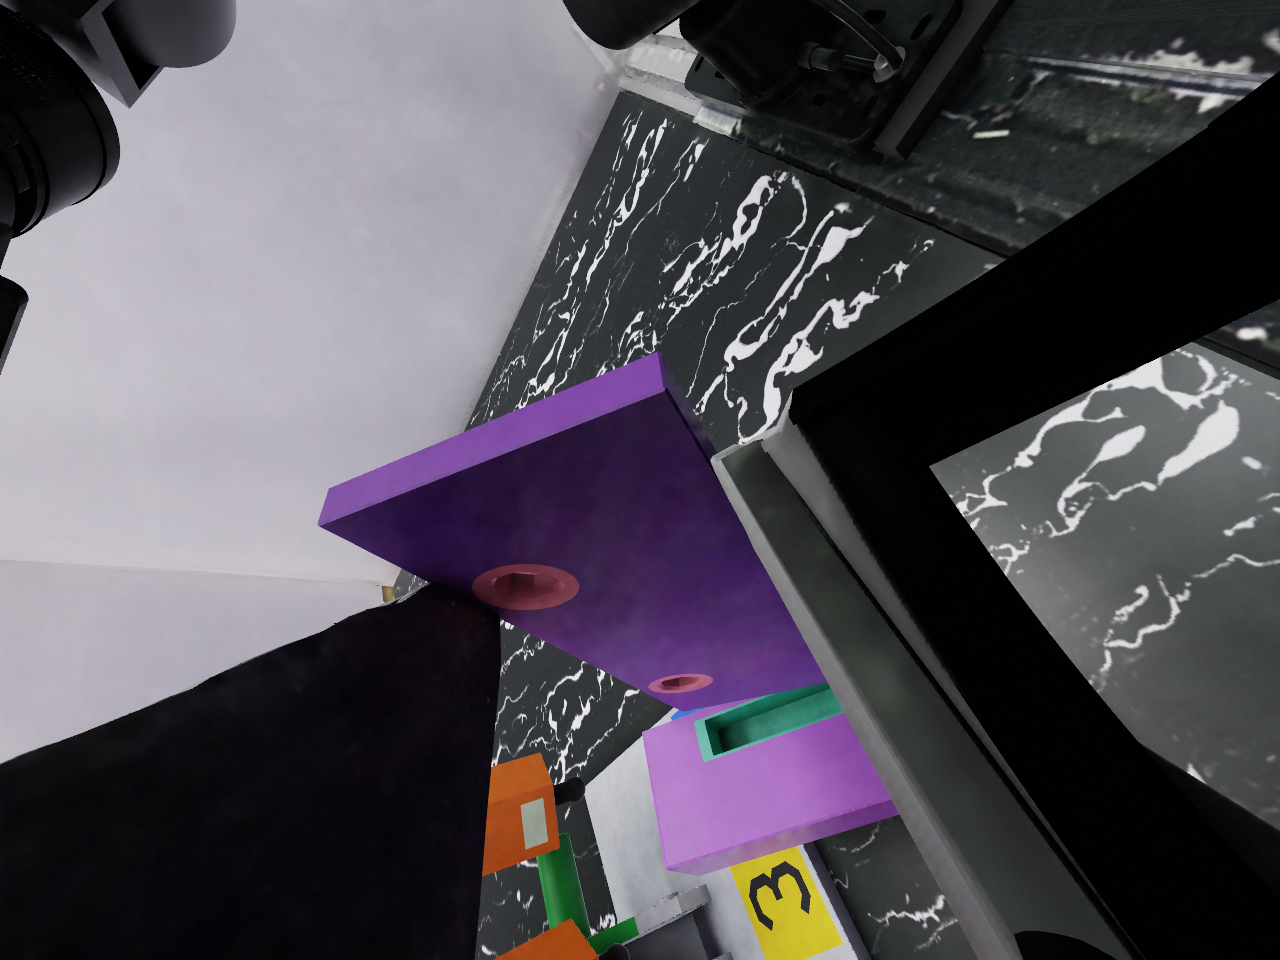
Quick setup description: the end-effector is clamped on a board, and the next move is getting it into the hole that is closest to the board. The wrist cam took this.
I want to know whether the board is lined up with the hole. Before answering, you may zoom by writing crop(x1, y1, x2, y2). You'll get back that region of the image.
crop(270, 220, 830, 780)
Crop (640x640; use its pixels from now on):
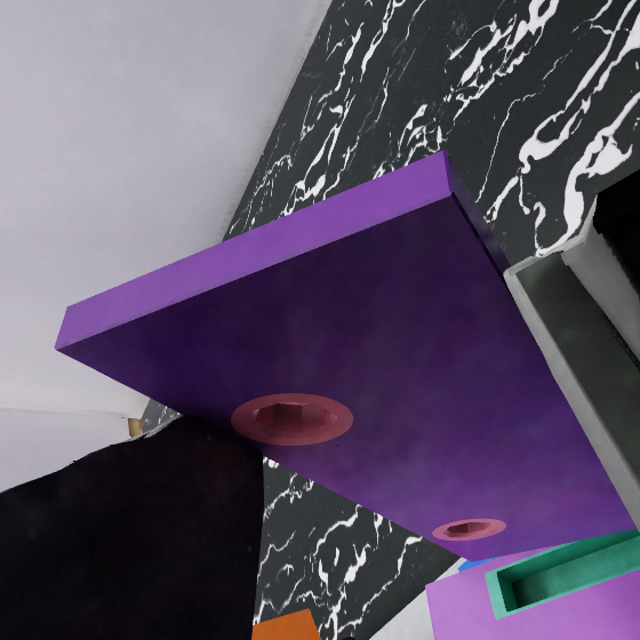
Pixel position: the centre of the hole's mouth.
(584, 561)
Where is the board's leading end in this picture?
(554, 533)
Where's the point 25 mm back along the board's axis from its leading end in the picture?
(527, 510)
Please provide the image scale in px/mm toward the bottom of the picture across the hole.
3.6
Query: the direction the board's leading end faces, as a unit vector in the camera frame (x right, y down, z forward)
[0.42, 0.51, 0.75]
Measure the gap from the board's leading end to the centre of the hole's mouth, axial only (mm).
27.3
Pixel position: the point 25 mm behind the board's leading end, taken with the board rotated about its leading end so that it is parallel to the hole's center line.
(523, 500)
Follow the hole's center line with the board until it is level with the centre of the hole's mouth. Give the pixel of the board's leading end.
(581, 562)
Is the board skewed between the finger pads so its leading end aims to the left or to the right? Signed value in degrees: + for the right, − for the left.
1
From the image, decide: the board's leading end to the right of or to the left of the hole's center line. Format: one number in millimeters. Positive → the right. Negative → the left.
-0.9
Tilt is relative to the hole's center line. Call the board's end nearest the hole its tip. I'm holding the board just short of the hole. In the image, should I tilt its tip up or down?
Down
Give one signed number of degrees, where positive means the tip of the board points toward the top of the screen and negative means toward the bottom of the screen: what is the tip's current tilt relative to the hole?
5
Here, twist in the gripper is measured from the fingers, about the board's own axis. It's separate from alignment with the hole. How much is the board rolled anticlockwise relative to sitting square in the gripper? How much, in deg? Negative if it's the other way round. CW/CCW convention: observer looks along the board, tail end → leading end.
-9
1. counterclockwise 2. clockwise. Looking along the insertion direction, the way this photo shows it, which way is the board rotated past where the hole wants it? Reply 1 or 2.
2
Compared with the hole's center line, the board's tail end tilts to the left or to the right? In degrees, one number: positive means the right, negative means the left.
1
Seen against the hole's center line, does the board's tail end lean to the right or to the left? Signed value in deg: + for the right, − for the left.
1
